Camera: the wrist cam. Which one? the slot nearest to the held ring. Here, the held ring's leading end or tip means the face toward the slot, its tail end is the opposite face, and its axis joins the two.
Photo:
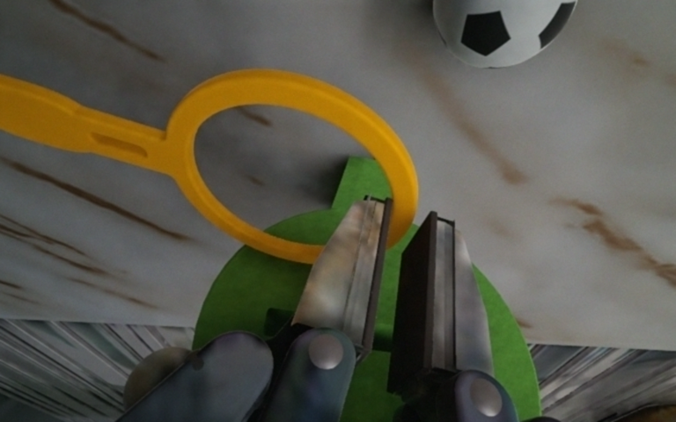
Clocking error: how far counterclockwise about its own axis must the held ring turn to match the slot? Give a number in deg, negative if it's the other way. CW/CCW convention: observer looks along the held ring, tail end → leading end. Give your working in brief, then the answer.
Across its leading end, its midline runs from (252, 244) to (309, 261)
Matched to the slot, that would run from (250, 248) to (310, 258)
So it's rolled about 8° clockwise
Answer: 8
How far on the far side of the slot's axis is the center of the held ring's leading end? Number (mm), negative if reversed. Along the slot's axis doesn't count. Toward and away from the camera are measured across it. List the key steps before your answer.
Leading end at (280, 253), slot at (376, 336)
Gap along the axis ≈ 0.5 mm
Pushed straight in, it lands at (280, 254)
Its miss has a component of 42.0 px farther from the camera
Scale that way ≈ 2.95 px/mm
Offset = 42.0 / 2.95 = 14.2 mm
Answer: 14.2
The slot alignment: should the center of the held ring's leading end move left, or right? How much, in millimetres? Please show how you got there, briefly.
Leading end at (280, 253), slot at (376, 336)
Gap along the axis ≈ 0.5 mm
Pushed straight in, it lands at (280, 254)
Its miss has a component of 117.7 px left
Scale that way ≈ 3.36 px/mm
Offset = 117.7 / 3.36 = 35.0 mm
Answer: right, 35.0 mm
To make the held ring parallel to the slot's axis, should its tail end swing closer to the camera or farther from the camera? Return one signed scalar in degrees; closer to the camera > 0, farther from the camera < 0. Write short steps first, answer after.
If it were straight, the held ring would be seen about 35° from end-on
It's seen about 30° from end-on
Its tail end leans 35 - 30 = 5° closer to the camera, so its leading end points farther from the camera
Answer: -5
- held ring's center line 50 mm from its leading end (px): (299, 131)
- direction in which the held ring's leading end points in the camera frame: [-0.20, 0.59, 0.78]
